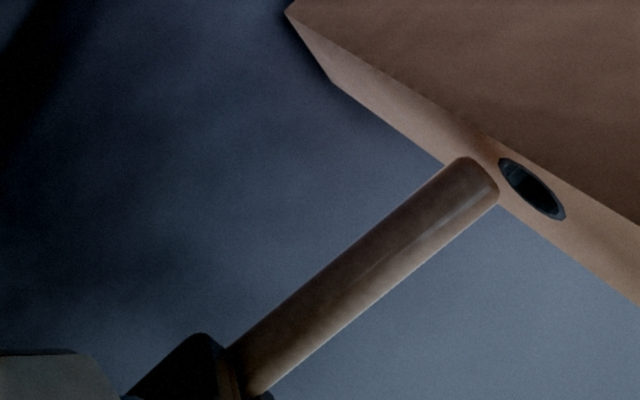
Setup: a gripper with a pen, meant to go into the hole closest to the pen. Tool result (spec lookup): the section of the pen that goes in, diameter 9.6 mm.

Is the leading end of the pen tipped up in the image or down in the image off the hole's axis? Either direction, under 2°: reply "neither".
Down
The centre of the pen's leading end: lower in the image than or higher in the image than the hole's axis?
Higher
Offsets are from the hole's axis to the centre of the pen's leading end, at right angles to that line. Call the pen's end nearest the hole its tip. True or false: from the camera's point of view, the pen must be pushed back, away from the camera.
False
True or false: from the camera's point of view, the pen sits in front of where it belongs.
False
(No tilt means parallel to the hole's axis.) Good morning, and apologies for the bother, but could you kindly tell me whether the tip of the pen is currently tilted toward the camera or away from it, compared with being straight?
Toward
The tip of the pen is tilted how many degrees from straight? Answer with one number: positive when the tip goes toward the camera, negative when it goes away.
+2°
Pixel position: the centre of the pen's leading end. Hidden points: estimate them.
(482, 175)
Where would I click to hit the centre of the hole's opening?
(530, 189)
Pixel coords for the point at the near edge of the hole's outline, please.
(540, 182)
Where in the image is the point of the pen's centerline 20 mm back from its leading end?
(383, 255)
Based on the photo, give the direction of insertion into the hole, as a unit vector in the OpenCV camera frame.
[0.74, -0.67, -0.02]
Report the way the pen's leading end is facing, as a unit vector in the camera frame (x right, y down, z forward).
[0.76, -0.64, -0.07]
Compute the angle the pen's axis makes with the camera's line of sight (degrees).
78
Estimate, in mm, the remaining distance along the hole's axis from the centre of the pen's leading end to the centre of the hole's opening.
3.2 mm
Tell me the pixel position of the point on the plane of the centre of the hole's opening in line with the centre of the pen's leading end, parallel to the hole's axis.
(497, 161)
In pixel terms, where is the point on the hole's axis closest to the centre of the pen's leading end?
(514, 203)
